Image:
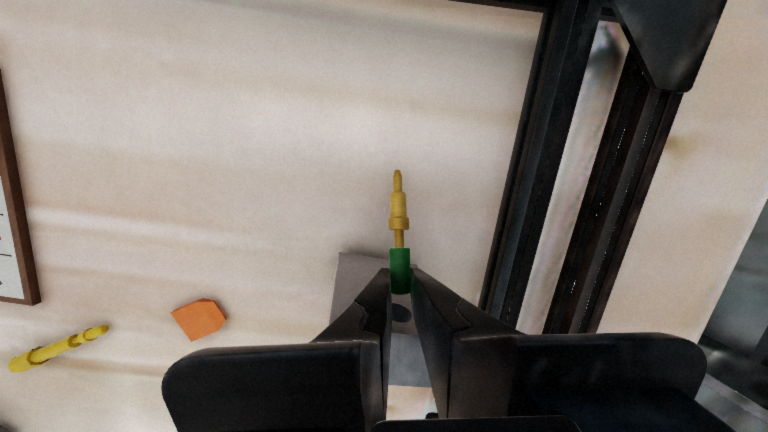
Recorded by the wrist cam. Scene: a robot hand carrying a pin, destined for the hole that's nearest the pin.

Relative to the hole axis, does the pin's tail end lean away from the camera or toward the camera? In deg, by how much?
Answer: away, 14°
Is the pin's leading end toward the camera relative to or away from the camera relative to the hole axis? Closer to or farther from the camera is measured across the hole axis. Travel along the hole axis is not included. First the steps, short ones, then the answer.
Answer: Leading end at [400, 292], hole at [397, 312]
Gap along the axis ≈ 11.7 mm
Pushed straight in, it lands at [394, 314]
Its miss has a component of 3.2 px toward the camera
Scale that way ≈ 1.27 px/mm
Offset = 3.2 / 1.27 = 2.5 mm
Answer: toward
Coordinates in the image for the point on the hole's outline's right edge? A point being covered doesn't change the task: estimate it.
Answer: [412, 317]
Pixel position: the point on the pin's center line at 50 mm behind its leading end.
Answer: [397, 182]
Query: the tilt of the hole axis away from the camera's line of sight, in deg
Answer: 57°
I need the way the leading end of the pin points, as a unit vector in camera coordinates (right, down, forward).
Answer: [0.02, 1.00, -0.07]
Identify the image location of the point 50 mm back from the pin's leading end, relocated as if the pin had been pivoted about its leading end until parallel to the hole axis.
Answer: [430, 183]
